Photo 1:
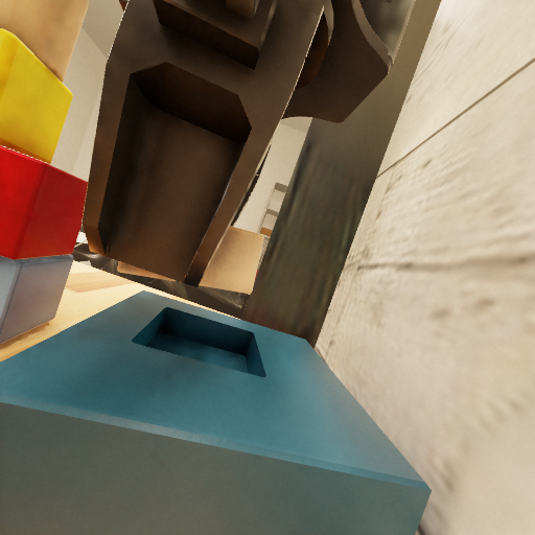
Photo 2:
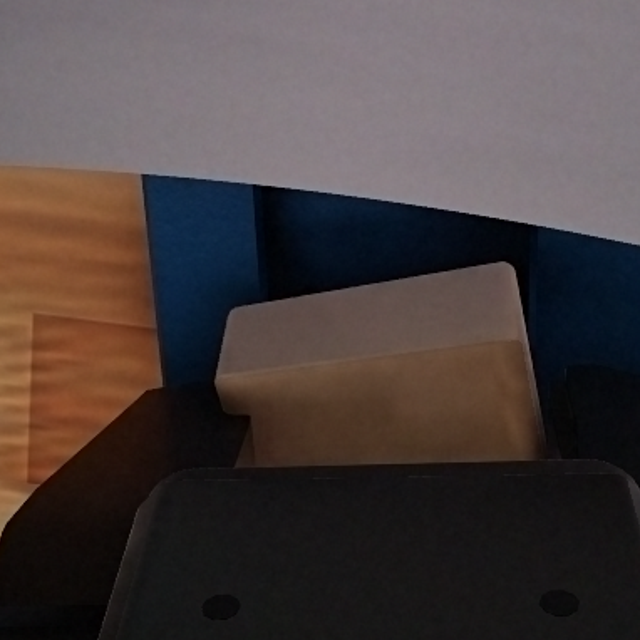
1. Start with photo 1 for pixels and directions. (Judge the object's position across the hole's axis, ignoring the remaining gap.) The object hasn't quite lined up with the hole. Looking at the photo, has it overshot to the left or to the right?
It has overshot to the left.
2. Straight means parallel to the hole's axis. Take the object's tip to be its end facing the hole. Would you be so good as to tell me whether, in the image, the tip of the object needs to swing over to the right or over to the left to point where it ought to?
It needs to swing 7° over to the left.
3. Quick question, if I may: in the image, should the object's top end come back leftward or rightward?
It should come back 7° rightward.
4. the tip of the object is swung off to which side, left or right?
right
